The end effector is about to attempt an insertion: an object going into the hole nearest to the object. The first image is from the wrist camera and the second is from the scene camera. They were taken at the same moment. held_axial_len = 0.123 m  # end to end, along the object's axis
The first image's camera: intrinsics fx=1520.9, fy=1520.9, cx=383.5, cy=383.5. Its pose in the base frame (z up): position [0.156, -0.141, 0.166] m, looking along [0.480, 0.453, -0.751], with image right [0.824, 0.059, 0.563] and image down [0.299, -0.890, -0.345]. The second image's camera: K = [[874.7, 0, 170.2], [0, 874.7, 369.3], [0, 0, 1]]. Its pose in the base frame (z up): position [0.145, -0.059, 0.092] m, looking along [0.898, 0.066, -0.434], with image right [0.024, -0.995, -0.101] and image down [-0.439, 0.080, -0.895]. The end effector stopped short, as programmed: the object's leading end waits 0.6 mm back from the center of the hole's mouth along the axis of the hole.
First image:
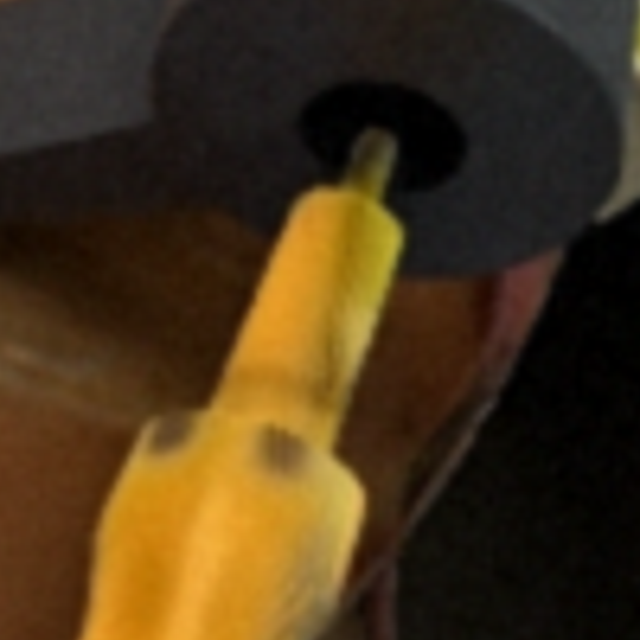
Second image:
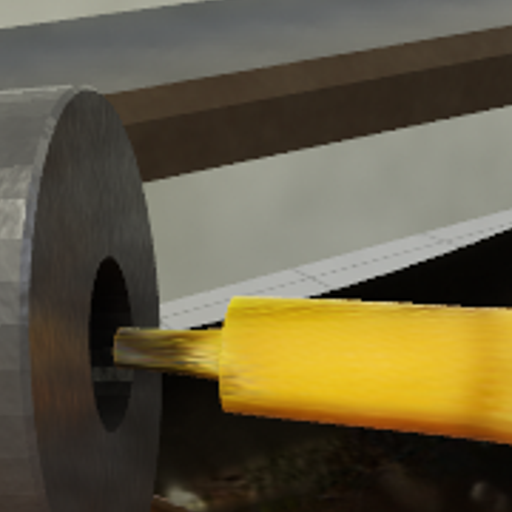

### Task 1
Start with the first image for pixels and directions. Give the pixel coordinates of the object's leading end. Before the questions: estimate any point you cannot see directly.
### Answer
(378, 143)

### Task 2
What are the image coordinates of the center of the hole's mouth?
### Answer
(382, 139)

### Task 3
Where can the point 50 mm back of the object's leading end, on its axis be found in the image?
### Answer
(221, 574)

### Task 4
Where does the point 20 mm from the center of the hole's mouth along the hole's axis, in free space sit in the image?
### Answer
(346, 298)

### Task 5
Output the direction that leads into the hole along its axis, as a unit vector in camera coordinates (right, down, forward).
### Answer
[0.17, -0.84, 0.51]

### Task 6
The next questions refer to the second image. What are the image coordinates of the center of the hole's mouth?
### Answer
(113, 346)

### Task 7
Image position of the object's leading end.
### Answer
(119, 348)

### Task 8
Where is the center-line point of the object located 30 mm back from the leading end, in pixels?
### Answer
(438, 367)

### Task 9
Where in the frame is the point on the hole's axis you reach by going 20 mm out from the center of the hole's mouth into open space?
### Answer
(319, 340)

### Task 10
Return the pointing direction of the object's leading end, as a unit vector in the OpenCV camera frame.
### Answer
[-0.97, -0.06, 0.24]

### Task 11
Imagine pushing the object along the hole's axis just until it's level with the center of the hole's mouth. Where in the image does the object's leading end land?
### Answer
(113, 348)

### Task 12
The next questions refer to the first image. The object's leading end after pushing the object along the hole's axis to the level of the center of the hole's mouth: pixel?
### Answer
(379, 138)

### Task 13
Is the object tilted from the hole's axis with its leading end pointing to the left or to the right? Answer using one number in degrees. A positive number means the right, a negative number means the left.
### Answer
6

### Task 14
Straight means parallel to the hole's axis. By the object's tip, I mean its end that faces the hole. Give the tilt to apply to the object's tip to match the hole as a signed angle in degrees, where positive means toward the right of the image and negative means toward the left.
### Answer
-6°

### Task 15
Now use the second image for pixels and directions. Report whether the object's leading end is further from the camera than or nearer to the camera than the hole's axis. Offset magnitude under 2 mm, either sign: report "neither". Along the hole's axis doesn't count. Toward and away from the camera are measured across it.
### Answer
neither

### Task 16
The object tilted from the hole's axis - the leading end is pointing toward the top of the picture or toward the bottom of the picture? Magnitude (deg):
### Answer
Up, 5°

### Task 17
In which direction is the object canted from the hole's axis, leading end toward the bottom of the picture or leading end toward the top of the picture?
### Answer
Up
